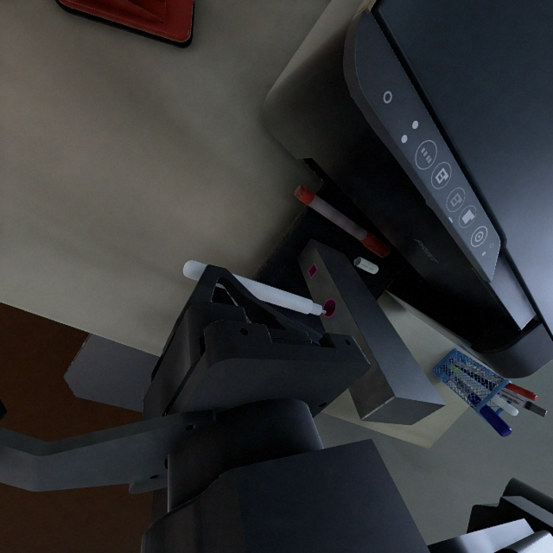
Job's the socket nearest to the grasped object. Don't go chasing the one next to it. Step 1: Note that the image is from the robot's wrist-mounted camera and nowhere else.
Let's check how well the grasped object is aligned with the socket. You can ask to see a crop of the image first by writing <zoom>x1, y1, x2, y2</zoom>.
<zoom>270, 260, 370, 360</zoom>
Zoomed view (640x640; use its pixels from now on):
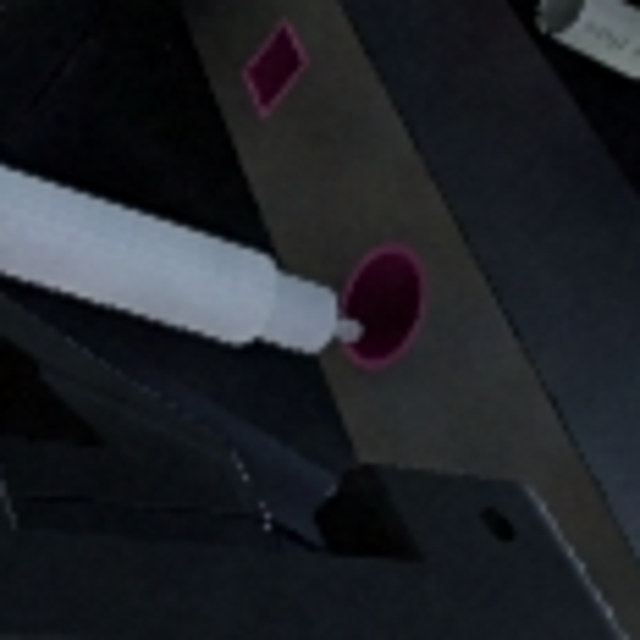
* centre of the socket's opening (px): (381, 305)
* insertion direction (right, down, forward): [0.85, 0.31, 0.43]
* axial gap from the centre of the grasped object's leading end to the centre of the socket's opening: 3.8 mm
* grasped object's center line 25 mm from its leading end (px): (203, 283)
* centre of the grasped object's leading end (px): (359, 333)
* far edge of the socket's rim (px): (348, 295)
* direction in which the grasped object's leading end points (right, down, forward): [0.86, 0.31, 0.41]

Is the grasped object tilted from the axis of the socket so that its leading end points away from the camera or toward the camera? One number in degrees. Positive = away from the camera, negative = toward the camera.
-1

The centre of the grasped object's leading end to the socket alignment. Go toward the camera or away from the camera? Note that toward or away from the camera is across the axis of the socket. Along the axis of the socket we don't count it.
away
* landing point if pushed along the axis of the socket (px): (381, 340)

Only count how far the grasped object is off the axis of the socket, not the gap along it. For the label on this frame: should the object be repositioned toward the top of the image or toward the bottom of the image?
Top

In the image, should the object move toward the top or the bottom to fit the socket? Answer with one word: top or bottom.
top
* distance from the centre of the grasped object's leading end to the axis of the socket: 4.9 mm
